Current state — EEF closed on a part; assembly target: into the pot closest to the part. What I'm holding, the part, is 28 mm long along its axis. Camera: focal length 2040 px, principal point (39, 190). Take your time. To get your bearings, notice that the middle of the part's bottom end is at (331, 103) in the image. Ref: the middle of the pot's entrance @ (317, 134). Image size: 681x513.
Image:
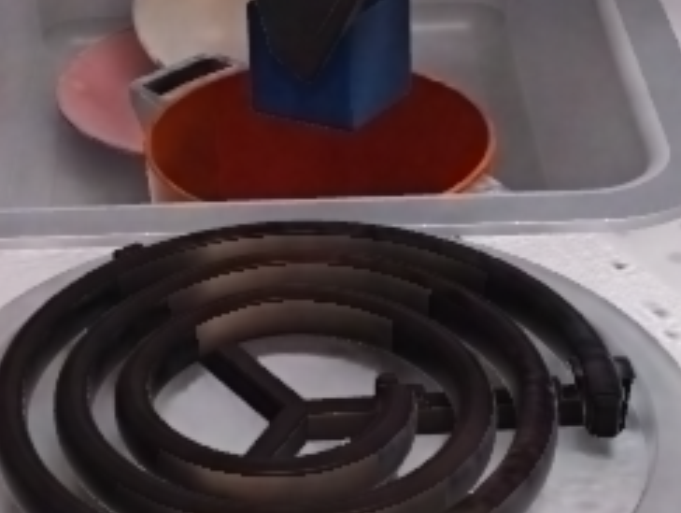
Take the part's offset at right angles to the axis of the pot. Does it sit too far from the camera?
No.
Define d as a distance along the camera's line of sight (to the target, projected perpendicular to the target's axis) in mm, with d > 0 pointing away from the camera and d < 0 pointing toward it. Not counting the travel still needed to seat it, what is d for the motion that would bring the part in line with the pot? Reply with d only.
5
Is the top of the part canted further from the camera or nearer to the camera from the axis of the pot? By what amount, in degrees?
further, 4 deg
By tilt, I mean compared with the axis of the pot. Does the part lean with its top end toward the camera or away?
away
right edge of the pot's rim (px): (488, 131)
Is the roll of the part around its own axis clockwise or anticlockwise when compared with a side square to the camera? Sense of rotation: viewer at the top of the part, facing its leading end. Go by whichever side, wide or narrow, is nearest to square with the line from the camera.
clockwise
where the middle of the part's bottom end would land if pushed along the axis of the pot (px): (332, 144)
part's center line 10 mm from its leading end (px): (330, 64)
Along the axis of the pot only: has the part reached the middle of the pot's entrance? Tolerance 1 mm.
no
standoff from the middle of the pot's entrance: 11 mm
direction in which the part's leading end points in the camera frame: [0.09, 0.90, 0.43]
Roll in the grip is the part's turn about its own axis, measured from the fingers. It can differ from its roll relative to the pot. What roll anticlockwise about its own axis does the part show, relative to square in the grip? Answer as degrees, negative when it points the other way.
0
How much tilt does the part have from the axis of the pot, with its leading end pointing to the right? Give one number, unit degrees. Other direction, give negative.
1
